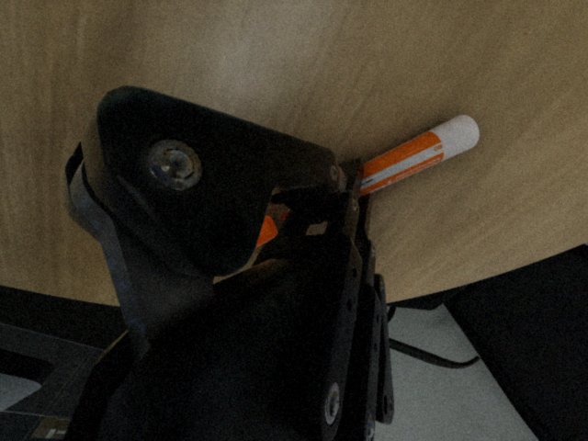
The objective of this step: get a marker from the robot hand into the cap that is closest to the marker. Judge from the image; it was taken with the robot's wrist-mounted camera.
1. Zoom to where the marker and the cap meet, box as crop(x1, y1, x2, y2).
crop(230, 170, 330, 270)
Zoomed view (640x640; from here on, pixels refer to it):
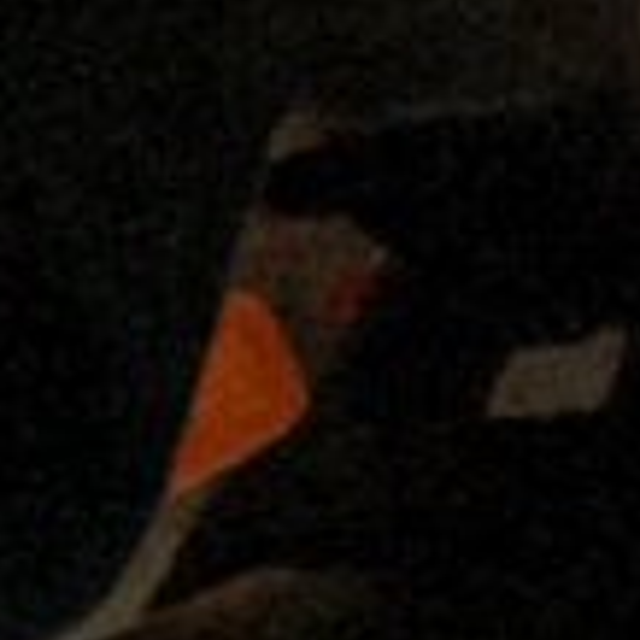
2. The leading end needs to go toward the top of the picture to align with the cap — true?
no
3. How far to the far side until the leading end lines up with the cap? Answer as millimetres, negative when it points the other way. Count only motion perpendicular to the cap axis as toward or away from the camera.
2.1
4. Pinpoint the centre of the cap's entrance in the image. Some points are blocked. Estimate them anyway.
(271, 355)
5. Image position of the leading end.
(333, 308)
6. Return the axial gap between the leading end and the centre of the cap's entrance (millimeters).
8.7
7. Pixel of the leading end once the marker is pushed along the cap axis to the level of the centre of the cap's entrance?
(258, 343)
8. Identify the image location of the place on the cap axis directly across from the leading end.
(344, 320)
